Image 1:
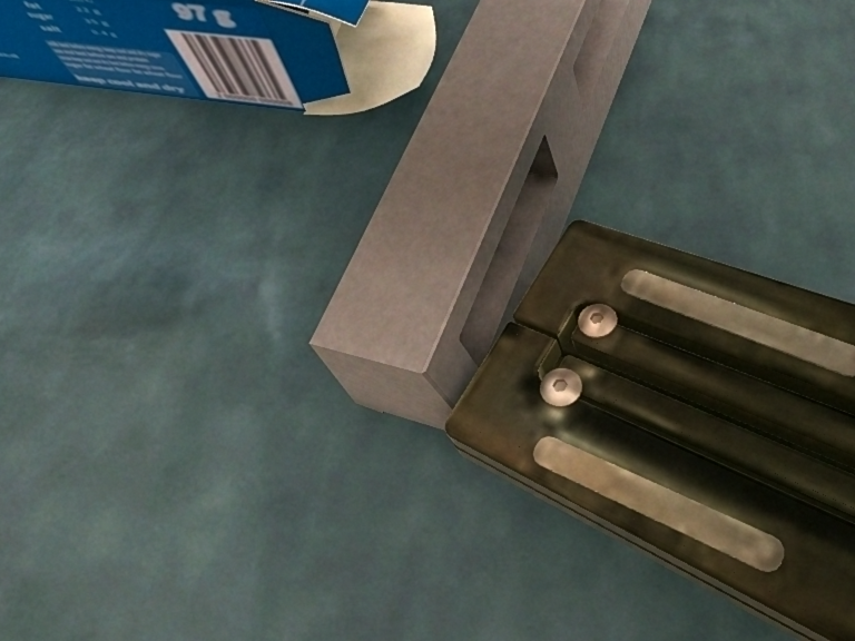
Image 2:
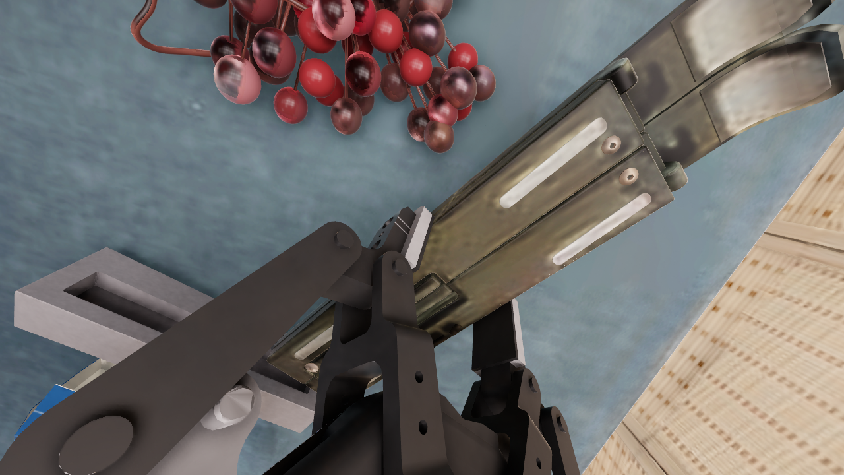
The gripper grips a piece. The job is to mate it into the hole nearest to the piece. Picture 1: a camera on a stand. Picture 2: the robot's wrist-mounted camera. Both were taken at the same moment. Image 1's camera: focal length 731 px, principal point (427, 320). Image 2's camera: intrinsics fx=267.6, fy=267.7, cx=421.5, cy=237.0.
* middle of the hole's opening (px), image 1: (513, 250)
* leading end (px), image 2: (308, 373)
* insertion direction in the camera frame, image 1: [-0.86, -0.19, 0.48]
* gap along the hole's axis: 10 mm
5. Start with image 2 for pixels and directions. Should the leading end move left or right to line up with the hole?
left
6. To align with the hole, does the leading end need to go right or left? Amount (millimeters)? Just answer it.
left, 22 mm
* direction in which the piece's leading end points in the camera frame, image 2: [-0.74, 0.59, 0.33]
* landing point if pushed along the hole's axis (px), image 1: (477, 325)
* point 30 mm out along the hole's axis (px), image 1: (640, 270)
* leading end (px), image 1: (517, 334)
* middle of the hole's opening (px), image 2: (272, 364)
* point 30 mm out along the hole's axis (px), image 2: (292, 338)
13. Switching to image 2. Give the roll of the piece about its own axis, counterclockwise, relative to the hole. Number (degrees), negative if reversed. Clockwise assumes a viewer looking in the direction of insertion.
-1.4
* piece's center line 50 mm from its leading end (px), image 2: (361, 336)
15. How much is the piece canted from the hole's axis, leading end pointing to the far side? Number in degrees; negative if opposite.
-3.2
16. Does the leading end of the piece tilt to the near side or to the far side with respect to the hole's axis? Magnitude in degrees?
near side, 3.2°
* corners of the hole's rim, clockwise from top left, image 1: (544, 132), (558, 176), (480, 370), (458, 338)
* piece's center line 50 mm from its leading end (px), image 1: (751, 433)
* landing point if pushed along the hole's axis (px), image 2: (302, 380)
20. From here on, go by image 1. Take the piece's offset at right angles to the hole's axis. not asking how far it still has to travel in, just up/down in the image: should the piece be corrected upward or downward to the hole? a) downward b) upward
b
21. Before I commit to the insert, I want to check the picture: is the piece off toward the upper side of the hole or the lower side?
It's off toward the lower side in the picture.
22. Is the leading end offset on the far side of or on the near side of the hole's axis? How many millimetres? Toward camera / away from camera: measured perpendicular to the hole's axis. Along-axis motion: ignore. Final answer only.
near side, 12 mm
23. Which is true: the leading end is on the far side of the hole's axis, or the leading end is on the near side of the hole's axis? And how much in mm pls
near side, 12 mm
